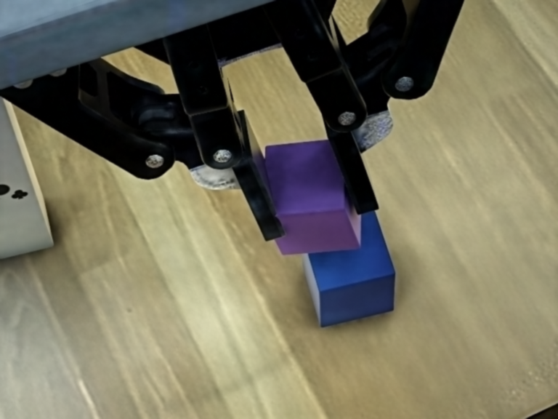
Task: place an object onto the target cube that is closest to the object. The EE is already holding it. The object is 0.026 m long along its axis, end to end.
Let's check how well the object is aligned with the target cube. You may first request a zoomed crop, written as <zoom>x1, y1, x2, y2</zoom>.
<zoom>210, 110, 450, 350</zoom>
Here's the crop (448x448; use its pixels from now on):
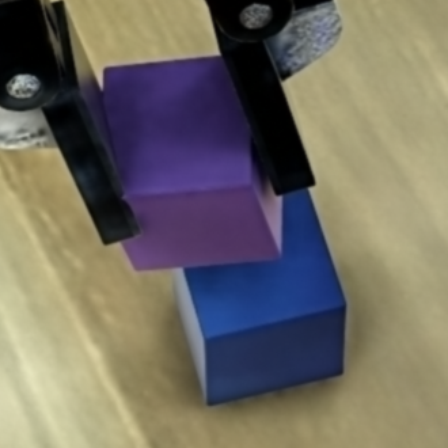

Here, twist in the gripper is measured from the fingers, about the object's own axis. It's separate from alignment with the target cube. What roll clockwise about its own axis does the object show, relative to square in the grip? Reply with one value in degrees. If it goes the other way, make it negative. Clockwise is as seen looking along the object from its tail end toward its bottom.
13

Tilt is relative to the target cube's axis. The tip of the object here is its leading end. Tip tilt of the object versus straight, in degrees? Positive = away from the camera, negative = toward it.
+2°

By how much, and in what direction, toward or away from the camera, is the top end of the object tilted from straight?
2° toward the camera

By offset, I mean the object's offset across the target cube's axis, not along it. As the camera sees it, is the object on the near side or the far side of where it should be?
the far side

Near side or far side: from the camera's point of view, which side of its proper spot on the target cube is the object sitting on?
Far side

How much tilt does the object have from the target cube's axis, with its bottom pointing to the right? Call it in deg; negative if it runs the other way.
11

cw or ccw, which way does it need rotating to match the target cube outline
ccw

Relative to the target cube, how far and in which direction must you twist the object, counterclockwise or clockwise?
Twist it 16° counterclockwise.

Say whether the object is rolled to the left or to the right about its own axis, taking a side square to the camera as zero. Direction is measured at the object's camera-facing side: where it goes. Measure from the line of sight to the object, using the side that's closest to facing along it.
Left

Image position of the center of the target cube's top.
(256, 260)

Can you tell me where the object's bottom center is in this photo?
(209, 201)

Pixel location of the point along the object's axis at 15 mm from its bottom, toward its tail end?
(189, 156)

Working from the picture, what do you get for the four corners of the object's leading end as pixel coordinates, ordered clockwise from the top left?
(139, 143), (283, 130), (282, 260), (133, 273)

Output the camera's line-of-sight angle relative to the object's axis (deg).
32

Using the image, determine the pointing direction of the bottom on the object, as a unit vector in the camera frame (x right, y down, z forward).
[0.24, 0.50, 0.84]

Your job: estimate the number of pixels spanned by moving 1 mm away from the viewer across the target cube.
5.0

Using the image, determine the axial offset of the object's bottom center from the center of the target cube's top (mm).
14.0

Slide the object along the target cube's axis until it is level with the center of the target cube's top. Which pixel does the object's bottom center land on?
(210, 243)

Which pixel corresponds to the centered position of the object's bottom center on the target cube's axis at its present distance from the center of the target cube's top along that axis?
(256, 218)

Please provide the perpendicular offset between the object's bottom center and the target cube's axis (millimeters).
8.8
